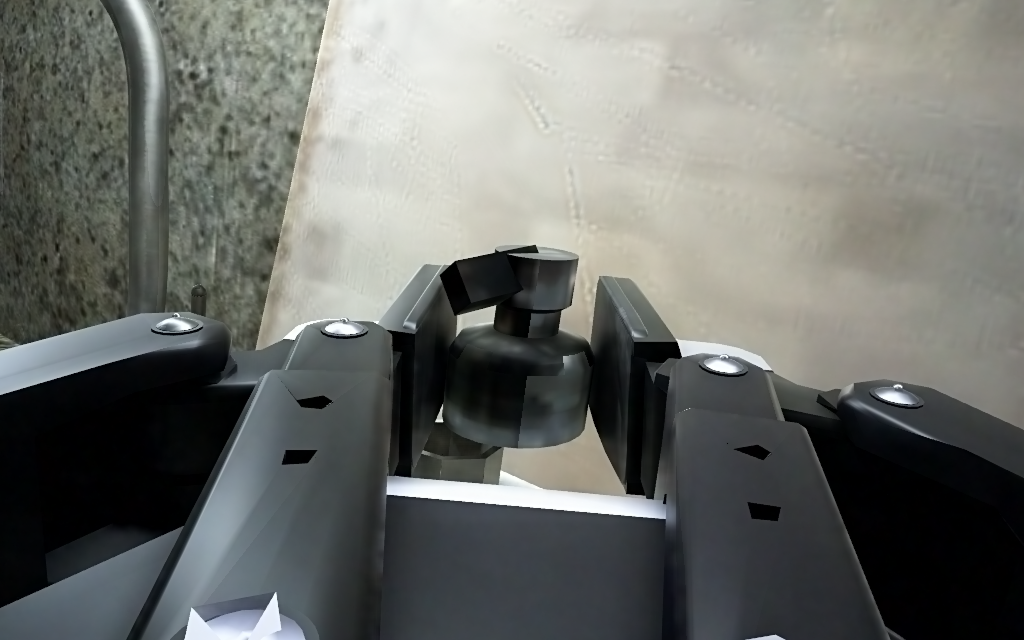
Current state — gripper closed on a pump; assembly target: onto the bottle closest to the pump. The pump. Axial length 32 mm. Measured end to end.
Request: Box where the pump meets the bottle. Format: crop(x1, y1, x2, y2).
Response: crop(340, 150, 770, 580)
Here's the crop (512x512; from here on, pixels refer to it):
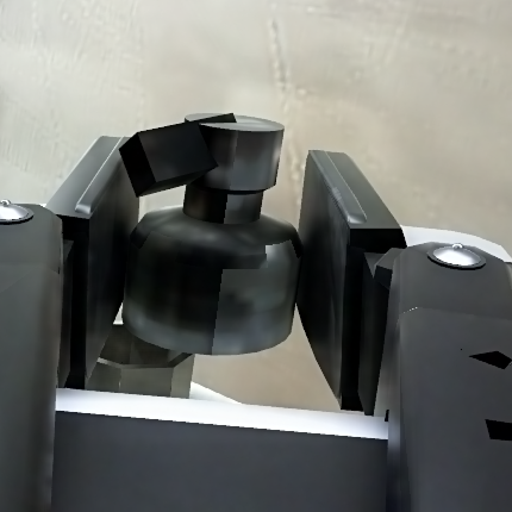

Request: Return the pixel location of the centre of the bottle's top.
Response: [128, 343]

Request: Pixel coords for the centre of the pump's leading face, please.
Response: [206, 323]

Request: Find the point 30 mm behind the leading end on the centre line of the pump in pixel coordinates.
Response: [234, 123]

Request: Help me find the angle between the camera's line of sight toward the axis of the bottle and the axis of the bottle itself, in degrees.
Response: 68.9°

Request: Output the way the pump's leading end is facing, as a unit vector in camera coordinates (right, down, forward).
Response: [-0.13, 0.96, 0.24]

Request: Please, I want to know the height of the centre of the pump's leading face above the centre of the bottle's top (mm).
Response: 5 mm

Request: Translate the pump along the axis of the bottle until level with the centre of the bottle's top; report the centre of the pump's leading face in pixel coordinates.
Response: [202, 352]

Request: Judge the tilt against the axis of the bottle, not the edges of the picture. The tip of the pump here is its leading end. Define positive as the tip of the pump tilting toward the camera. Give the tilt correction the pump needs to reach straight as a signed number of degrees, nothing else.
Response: 2.3

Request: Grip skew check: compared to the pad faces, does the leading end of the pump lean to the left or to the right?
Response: left

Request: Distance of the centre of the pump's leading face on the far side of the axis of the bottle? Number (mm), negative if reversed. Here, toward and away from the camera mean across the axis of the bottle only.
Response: 0

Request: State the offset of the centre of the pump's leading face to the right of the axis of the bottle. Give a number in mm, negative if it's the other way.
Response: +11

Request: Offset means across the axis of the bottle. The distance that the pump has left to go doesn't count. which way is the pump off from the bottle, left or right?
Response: right

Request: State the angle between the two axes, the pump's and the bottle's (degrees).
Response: 2.4°
